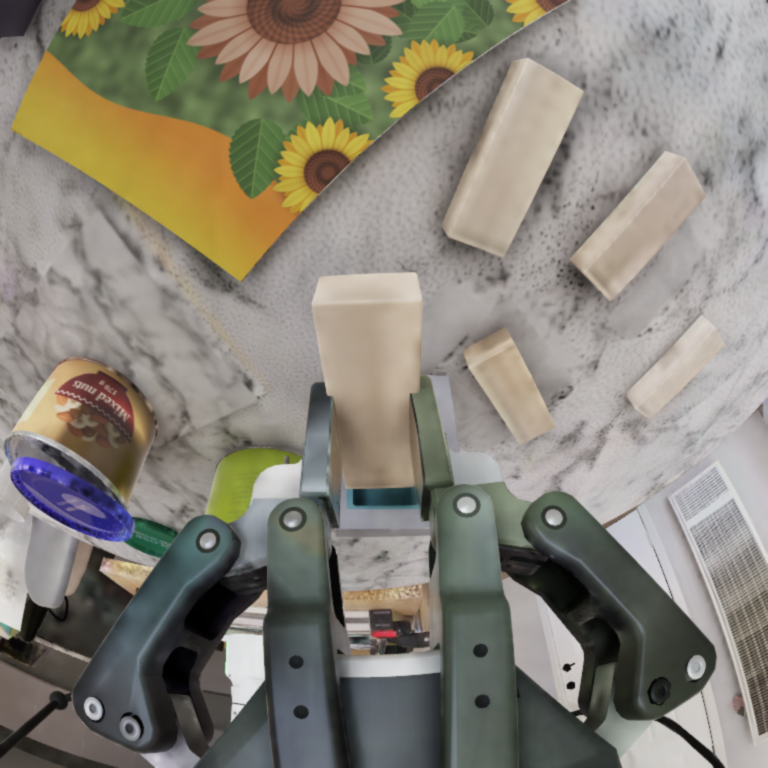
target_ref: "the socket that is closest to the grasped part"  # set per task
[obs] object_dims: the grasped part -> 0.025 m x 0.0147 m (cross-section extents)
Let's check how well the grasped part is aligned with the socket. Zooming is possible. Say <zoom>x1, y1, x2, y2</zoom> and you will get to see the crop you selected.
<zoom>200, 220, 550, 570</zoom>
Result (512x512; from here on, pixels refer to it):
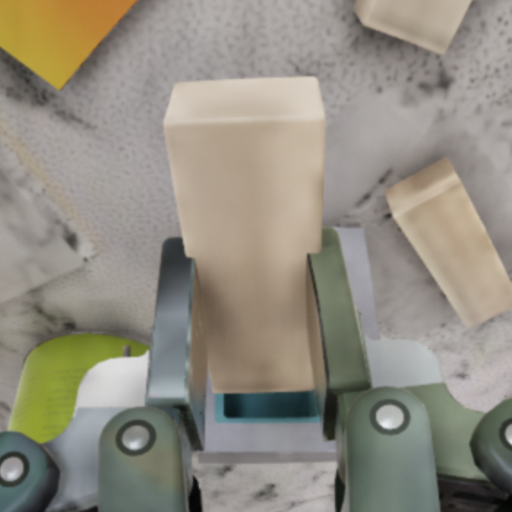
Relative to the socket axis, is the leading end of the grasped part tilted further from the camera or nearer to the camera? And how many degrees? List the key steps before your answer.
Leading end at [263, 369]
50 mm back along its center line: [252, 217]
If it were straight, that would be at [290, 270]
The difference has a component of 45.5 px further from the camera
At about 4.59 px/mm, that's 45.5 / 4.59 = 9.9 mm
Its rear end leans asin(9.9 / 50) = 11° that way, so its leading end points nearer to the camera
Final answer: 11° nearer
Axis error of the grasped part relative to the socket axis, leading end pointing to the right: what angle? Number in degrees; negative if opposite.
11
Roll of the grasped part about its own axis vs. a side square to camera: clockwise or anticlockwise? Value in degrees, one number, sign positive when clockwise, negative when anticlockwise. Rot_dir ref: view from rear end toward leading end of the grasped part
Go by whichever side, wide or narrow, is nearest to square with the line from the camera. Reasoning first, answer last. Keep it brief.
Across its leading end, its midline runs from [214, 370] to [312, 367]
Square to the camera, that would run from [214, 372] to [312, 365]
So it's rolled about 3° clockwise
Final answer: 3
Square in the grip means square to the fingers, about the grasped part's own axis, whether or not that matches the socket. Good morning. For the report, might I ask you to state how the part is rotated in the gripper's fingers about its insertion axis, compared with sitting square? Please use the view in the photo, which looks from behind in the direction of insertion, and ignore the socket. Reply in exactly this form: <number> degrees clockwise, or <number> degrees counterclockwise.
2 degrees clockwise
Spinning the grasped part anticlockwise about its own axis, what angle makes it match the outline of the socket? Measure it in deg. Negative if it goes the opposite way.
2
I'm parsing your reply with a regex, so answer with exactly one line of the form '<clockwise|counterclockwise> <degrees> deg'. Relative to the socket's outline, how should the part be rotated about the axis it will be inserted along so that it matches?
counterclockwise 2 deg
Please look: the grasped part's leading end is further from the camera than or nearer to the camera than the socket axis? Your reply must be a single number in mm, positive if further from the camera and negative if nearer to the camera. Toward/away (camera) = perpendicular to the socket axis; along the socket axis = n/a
-1.7
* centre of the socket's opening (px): [270, 390]
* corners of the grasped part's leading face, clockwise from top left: [215, 347], [310, 344], [314, 392], [212, 395]
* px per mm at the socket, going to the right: 3.5
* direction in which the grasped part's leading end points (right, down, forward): [0.03, 0.74, 0.67]
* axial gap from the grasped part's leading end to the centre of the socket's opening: 18.4 mm
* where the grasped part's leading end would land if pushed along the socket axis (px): [256, 391]
